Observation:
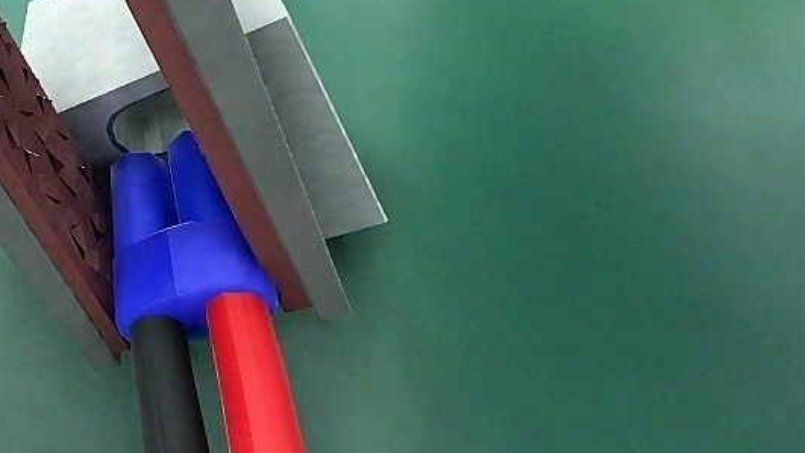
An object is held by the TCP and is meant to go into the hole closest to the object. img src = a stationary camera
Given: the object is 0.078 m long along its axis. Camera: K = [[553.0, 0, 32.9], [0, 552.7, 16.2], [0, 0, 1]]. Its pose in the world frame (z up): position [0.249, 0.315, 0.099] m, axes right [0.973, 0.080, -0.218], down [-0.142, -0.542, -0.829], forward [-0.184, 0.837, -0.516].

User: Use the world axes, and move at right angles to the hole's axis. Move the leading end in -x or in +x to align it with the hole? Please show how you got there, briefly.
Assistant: Move right ≈ 2.6 mm, along [1.00, 0.00, 0.04]
Move away from the camera ≈ -6.6 mm, along [0.04, 0.00, -1.00]
x: 2.6 × 1.0 + -6.6 × 0.04 = 2.3 mm
Answer: +x

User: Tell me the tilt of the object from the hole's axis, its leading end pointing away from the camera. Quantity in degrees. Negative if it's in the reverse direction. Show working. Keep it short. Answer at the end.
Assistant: If it were straight, the object would be seen about 48° from end-on
It's seen about 45° from end-on
Its rear end leans 48 - 45 = 3° toward the camera, so its leading end points away from the camera
Answer: 3

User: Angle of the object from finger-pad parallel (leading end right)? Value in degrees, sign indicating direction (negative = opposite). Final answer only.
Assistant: 1

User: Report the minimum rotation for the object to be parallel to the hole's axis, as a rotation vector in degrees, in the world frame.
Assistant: [3, 0, 0]

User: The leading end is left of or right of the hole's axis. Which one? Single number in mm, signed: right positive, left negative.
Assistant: -2.6

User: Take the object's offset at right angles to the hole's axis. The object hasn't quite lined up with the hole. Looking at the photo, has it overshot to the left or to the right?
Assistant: It has overshot to the left.

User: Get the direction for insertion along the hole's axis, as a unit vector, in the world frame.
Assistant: [0.00, 1.00, 0.00]

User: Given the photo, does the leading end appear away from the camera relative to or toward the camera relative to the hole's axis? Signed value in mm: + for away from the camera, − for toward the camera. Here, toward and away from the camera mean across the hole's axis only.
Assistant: 6.6
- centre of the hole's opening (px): [178, 117]
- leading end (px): [167, 159]
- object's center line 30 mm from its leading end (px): [204, 375]
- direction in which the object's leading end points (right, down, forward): [0.08, -0.50, 0.86]
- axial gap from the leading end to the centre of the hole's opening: 1.3 mm
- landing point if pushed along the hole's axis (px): [166, 152]
